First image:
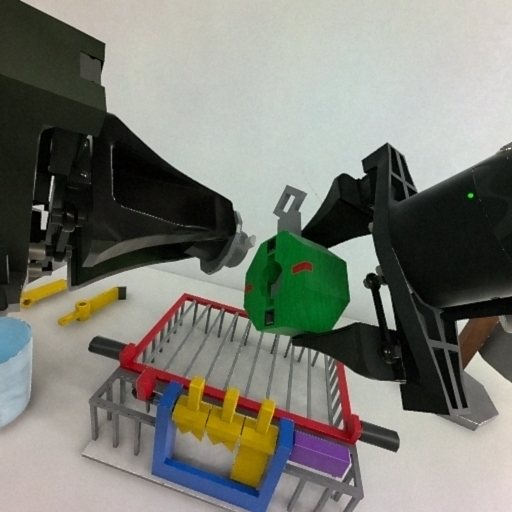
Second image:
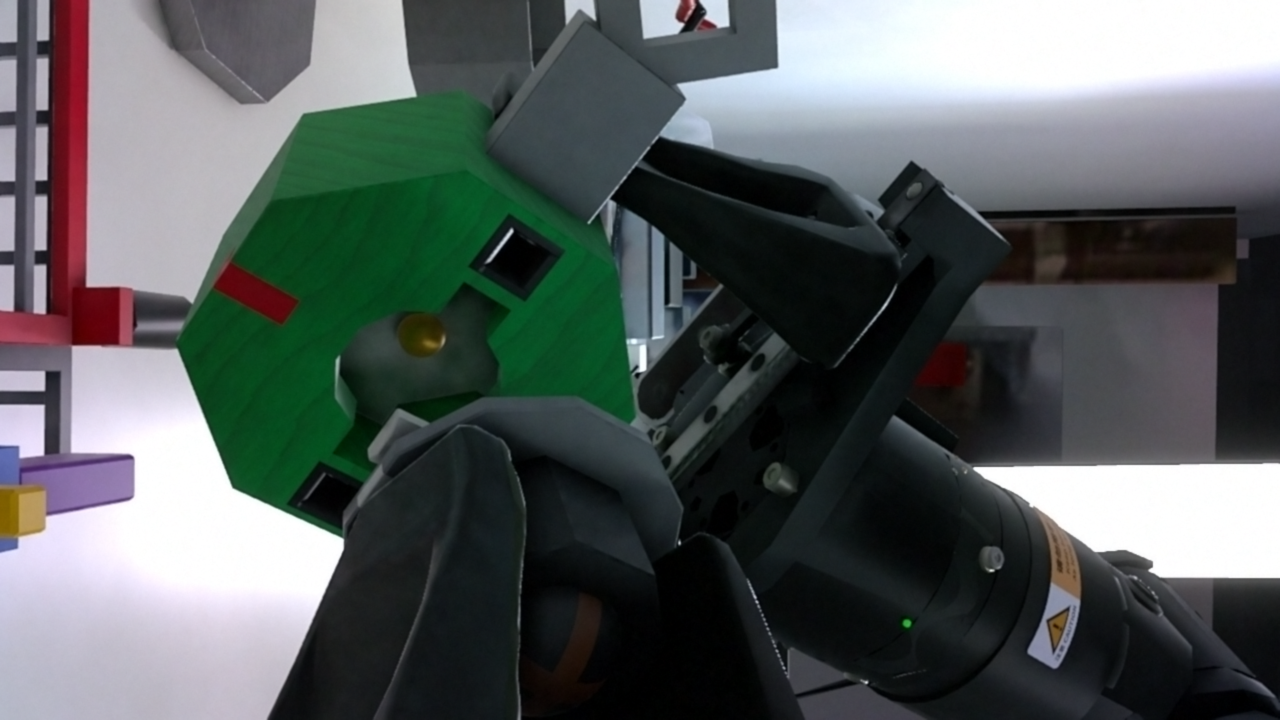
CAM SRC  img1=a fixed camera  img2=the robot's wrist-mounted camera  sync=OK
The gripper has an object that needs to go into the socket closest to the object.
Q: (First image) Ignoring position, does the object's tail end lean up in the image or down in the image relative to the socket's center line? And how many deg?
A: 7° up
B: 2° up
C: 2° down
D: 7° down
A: A
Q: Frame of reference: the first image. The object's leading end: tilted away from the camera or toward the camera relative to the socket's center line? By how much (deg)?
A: away, 1°
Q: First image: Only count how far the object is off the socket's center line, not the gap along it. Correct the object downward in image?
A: Yes
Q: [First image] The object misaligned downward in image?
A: No
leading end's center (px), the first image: (239, 251)
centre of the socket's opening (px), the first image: (270, 279)
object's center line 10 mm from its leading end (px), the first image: (225, 244)
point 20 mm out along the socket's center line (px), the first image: (246, 272)
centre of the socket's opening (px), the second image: (420, 382)
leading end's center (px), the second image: (497, 478)
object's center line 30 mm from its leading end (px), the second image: (541, 635)
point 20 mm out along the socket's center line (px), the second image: (417, 458)
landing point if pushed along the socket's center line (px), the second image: (490, 361)
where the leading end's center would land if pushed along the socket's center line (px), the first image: (277, 263)
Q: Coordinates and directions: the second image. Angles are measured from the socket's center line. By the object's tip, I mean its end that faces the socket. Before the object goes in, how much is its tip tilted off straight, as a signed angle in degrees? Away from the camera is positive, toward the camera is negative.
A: +2°
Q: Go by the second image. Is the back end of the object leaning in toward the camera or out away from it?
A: toward
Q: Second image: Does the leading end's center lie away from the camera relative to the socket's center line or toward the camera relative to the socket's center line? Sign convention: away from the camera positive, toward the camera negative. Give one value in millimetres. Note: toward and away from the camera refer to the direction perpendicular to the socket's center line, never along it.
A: -3.7
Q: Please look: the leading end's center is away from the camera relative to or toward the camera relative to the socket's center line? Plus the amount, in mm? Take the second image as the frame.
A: toward, 3.7 mm
